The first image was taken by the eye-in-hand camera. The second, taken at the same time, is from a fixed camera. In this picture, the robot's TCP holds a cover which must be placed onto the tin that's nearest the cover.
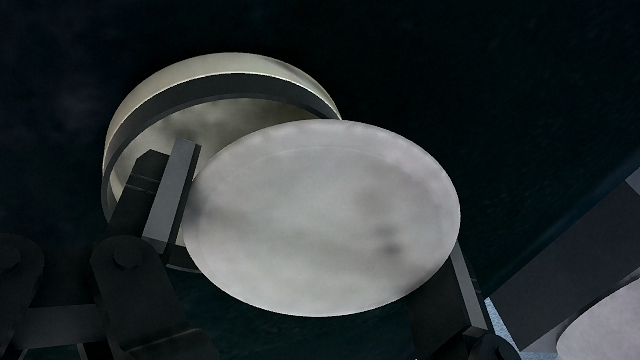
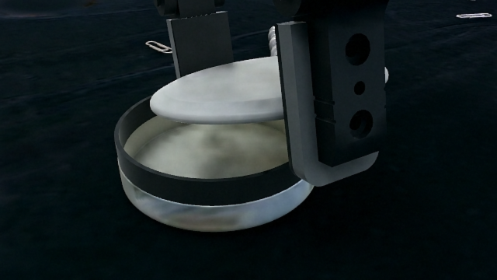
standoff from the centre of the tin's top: 18.1 mm
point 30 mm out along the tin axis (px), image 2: [214, 40]

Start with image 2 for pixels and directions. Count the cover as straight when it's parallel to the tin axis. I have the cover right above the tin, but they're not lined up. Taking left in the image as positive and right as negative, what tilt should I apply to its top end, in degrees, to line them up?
-7°

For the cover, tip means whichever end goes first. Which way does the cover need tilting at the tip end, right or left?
Left
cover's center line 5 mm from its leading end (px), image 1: [321, 245]
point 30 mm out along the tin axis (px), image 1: [253, 286]
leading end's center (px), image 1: [321, 232]

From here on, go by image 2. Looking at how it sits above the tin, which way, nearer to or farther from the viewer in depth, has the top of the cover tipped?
Away from the viewer

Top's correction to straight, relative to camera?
12° toward the camera.
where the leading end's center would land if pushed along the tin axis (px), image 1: [306, 185]
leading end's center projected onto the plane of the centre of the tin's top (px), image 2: [266, 136]
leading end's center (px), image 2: [267, 87]

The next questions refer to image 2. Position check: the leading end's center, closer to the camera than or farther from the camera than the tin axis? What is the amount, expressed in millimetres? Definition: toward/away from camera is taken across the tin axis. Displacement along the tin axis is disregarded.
closer, 11.6 mm

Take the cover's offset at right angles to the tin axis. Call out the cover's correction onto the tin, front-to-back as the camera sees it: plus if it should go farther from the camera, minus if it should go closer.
+11.6 mm

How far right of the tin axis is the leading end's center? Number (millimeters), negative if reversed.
16.6
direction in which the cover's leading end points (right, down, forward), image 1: [-0.02, -0.65, 0.76]
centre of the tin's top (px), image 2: [218, 121]
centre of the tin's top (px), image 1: [238, 199]
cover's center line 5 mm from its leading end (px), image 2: [265, 72]
